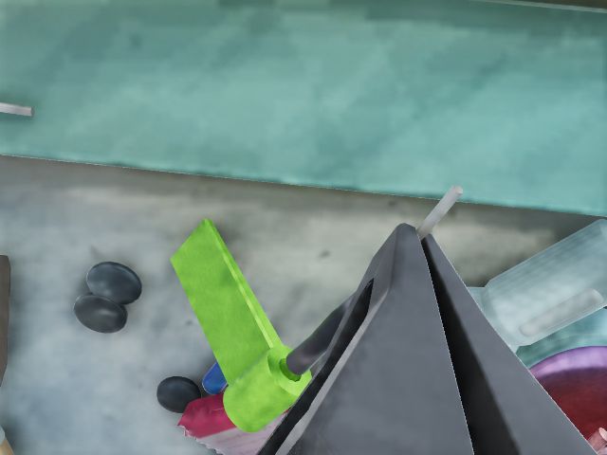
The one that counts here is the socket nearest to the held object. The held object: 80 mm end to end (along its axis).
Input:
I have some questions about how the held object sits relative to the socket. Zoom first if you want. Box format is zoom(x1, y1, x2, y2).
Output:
zoom(210, 290, 370, 450)
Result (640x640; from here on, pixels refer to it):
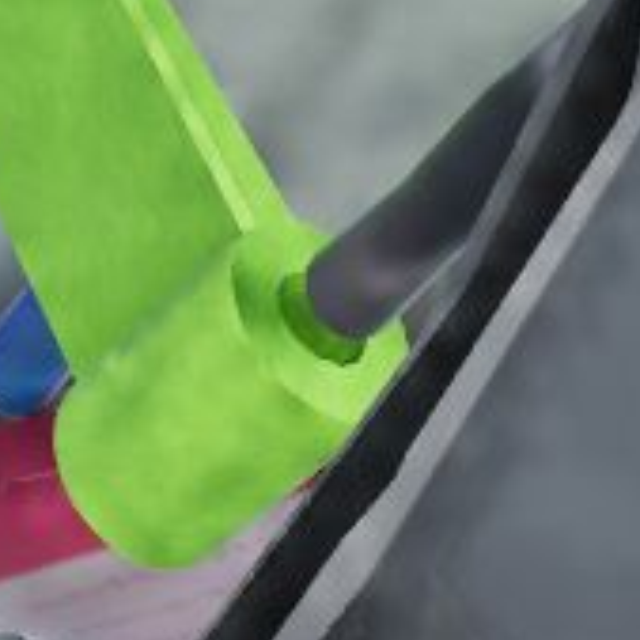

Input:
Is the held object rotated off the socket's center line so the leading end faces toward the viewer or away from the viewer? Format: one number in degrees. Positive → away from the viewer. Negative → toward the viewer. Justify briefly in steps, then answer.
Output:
If it were straight, the held object would be seen about 53° from end-on
It's seen about 38° from end-on
Its rear end leans 53 - 38 = 15° toward the viewer, so its leading end points away from the viewer
So: +15

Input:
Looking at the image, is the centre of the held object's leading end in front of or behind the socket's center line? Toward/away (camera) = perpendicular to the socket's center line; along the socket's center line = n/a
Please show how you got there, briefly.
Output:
Leading end at (348, 292), socket at (322, 317)
Gap along the axis ≈ 9.2 mm
Pushed straight in, it lands at (274, 354)
Its miss has a component of 60.3 px toward the viewer
Scale that way ≈ 8.12 px/mm
Offset = 60.3 / 8.12 = 7.4 mm
So: in front
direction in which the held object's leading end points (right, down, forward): [-0.49, 0.56, 0.67]
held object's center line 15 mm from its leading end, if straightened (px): (477, 183)
